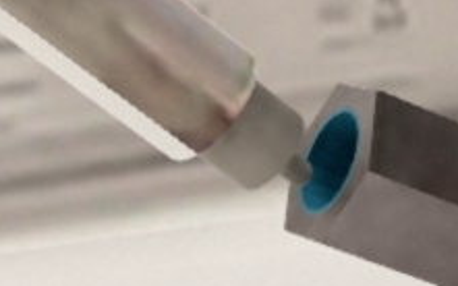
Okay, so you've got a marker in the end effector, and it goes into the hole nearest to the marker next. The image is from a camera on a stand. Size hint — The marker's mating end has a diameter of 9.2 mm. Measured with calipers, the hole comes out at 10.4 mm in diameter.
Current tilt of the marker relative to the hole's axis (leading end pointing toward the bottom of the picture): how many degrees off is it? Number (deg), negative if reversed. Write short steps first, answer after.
Leading end at [308, 179]
20 mm back along its center line: [160, 67]
If it were straight, that would be at [130, 112]
The difference has a component of 53.5 px toward the top of the picture
At about 10.45 px/mm, that's 53.5 / 10.45 = 5.1 mm
Its tail end leans asin(5.1 / 20) = 15° that way, so its leading end points toward the bottom of the picture
So: +15
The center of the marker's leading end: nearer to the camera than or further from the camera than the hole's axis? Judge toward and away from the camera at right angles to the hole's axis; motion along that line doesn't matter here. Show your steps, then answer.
Leading end at [308, 179], hole at [329, 160]
Gap along the axis ≈ 0.6 mm
Pushed straight in, it lands at [313, 181]
Its miss has a component of 7.2 px further from the camera
Scale that way ≈ 4.18 px/mm
Offset = 7.2 / 4.18 = 1.7 mm
So: Further
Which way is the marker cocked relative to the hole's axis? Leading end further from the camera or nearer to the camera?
Further
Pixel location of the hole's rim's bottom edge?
[310, 210]
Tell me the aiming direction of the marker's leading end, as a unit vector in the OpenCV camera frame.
[0.65, 0.56, 0.51]
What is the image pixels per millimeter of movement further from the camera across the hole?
4.2
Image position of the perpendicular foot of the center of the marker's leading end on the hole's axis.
[324, 159]
